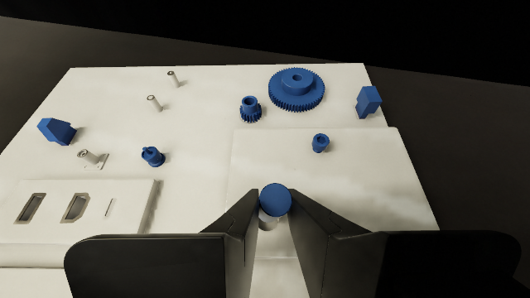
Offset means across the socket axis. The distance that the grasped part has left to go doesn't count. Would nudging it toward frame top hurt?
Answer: Yes
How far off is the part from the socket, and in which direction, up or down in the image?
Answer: 4.4 mm up
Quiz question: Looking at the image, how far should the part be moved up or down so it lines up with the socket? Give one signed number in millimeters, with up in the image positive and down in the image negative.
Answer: -4.4 mm
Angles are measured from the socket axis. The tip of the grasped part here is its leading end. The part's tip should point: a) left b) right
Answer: b
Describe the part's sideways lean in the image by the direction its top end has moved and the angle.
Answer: Right, 5°
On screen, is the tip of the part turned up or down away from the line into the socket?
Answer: up
